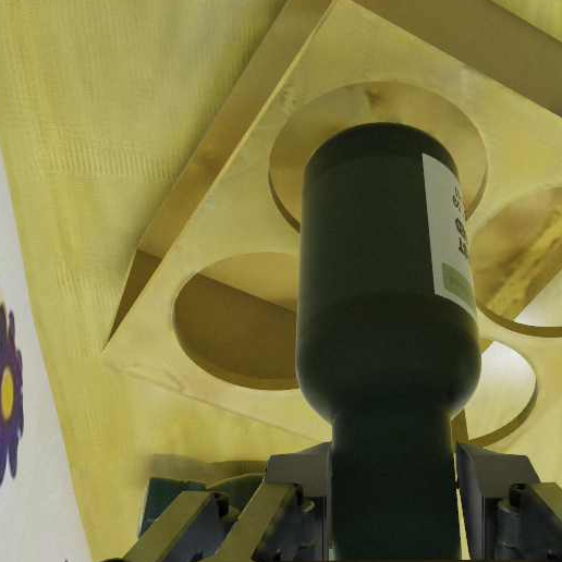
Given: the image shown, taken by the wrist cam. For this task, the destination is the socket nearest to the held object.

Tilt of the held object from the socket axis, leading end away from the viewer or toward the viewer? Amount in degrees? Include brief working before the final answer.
If it were straight, the held object would be seen about 36° from end-on
It's seen about 45° from end-on
Its rear end leans 45 - 36 = 9° away from the viewer, so its leading end points toward the viewer
Final answer: Toward, 9 degrees

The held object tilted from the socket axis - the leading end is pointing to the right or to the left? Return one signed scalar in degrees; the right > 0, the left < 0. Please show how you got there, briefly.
Leading end at (380,171)
50 mm back along its center line: (385,305)
If it were straight, that would be at (386,284)
The difference has a component of 1.6 px to the left
At about 3.81 px/mm, that's 1.6 / 3.81 = 0.4 mm
Its rear end leans asin(0.4 / 50) = 0° that way
Final answer: 0

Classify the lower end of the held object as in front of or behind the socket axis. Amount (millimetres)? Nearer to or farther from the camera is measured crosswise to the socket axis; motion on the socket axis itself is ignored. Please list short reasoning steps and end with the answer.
Leading end at (380,171), socket at (378,176)
Gap along the axis ≈ 7.4 mm
Pushed straight in, it lands at (379,157)
Its miss has a component of 19.0 px toward the viewer
Scale that way ≈ 2.6 px/mm
Offset = 19.0 / 2.6 = 7.3 mm
Final answer: In front, 7.3 mm

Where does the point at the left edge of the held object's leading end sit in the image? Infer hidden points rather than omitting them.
(309,174)

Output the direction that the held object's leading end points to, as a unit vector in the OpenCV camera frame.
[-0.02, -0.72, 0.69]

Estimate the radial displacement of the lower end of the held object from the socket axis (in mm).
7.3 mm
